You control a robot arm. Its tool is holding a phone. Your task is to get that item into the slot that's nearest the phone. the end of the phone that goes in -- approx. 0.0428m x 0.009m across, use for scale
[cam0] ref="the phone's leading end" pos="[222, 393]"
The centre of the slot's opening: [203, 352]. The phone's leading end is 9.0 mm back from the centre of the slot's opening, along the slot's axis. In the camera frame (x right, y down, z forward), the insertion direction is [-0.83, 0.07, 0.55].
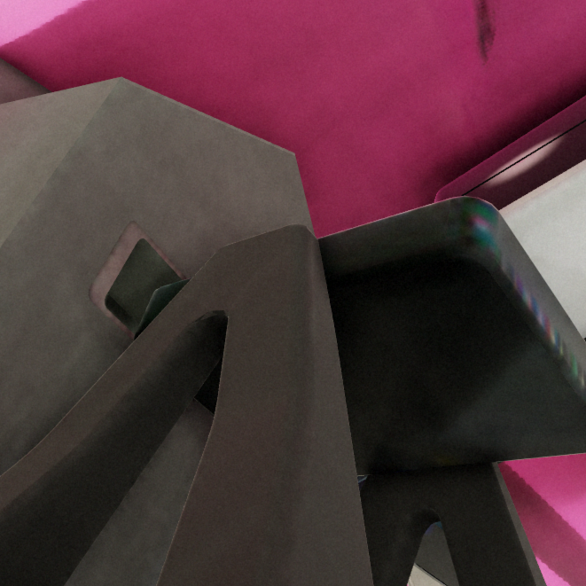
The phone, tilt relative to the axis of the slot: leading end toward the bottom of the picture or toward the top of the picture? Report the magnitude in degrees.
11.3 degrees down
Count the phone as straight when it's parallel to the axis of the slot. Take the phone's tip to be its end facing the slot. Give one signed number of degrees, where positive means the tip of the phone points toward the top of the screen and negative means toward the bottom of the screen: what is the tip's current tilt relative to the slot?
-11.3
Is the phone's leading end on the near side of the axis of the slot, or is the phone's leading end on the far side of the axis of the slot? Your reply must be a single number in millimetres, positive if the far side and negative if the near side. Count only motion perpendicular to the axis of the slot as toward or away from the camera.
-5
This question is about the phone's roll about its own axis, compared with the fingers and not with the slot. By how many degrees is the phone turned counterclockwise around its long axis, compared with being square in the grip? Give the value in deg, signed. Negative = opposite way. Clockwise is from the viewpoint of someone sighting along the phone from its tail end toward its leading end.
-0.9
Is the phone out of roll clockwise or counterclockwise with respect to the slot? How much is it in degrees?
1.5 degrees clockwise
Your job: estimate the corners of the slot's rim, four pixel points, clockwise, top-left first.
[141, 234], [282, 389], [257, 452], [101, 303]
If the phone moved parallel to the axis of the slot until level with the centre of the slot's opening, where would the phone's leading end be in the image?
[180, 390]
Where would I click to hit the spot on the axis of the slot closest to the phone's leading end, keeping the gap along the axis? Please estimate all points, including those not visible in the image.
[245, 354]
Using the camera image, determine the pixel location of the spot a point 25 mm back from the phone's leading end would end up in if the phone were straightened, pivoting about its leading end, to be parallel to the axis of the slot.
[361, 404]
